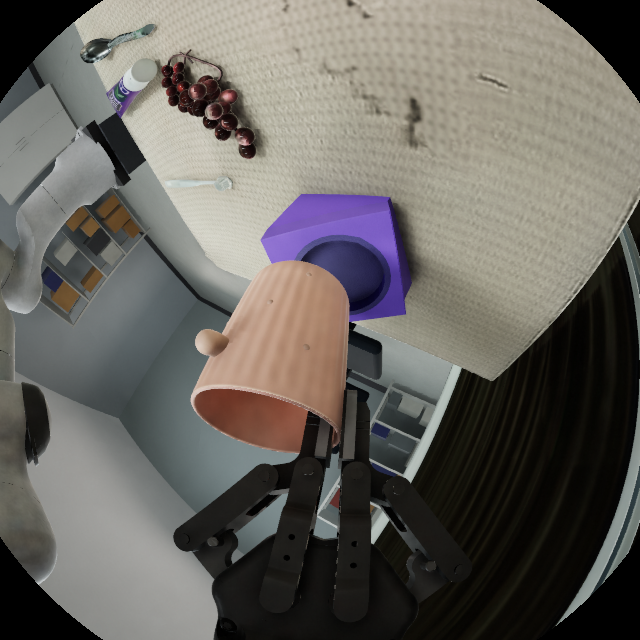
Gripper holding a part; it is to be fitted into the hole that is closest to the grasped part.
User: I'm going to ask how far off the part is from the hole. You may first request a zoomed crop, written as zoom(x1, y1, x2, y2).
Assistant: zoom(100, 120, 440, 460)
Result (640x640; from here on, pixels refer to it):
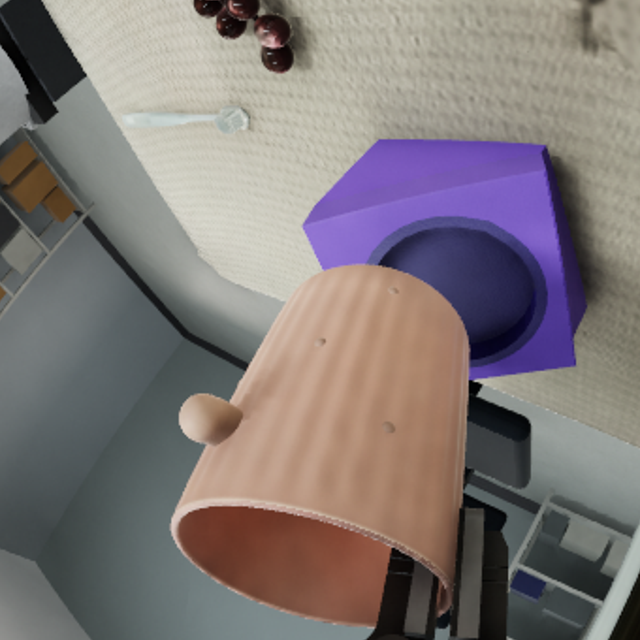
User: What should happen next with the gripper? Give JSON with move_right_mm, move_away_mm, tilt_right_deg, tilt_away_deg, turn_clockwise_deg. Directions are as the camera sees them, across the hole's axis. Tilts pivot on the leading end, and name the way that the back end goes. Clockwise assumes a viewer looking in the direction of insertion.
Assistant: {"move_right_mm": 29.9, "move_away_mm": 10.2, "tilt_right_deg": 1, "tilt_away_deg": 1, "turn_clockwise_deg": 0}
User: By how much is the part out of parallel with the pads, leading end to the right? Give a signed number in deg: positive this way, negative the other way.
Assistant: 0.2
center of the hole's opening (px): (452, 299)
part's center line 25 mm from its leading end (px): (359, 390)
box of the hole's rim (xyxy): [369, 227, 536, 361]
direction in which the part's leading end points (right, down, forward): [0.13, -0.69, 0.71]
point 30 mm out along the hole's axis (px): (448, 340)
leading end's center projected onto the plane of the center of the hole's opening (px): (393, 270)
